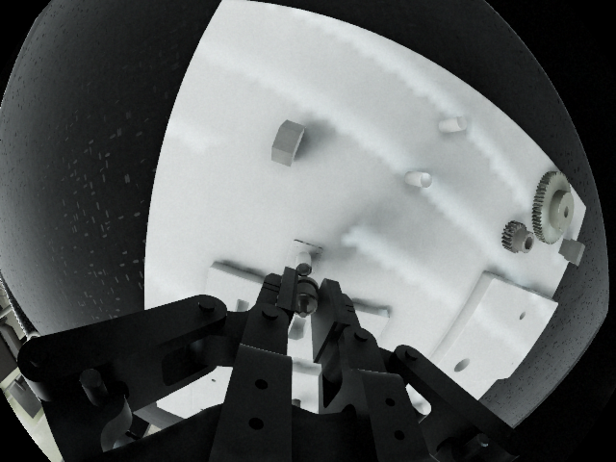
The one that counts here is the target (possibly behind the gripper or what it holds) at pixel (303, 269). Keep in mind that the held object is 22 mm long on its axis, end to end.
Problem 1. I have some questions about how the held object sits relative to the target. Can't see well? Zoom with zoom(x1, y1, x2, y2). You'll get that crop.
zoom(280, 250, 380, 350)
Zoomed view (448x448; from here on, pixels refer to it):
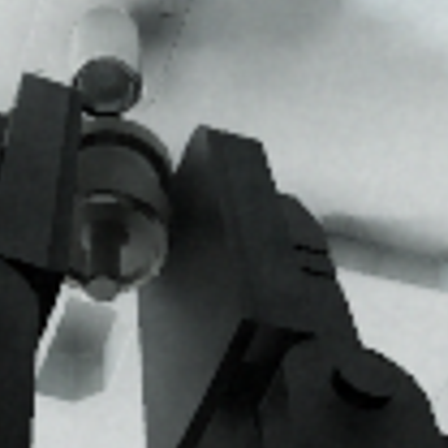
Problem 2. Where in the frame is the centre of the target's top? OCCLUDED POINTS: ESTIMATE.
(105, 87)
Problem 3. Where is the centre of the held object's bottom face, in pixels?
(108, 169)
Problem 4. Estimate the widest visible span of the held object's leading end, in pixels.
129
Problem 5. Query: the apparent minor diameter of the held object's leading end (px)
108
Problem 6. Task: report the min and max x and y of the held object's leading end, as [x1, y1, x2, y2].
[44, 113, 173, 222]
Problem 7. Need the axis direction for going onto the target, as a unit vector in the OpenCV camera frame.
[-0.02, -0.27, 0.96]
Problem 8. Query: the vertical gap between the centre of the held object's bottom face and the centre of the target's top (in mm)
2
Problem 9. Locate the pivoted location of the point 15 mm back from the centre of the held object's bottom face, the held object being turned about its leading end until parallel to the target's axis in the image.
(109, 241)
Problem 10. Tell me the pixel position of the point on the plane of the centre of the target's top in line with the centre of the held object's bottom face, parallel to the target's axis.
(108, 160)
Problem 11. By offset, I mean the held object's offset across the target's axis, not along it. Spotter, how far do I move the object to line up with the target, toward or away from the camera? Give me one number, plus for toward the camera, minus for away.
+9 mm
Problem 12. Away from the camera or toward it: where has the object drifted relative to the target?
Away from it
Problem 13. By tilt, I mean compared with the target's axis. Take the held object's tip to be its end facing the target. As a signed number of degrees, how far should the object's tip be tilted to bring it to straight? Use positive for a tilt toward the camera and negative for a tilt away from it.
-2.7°
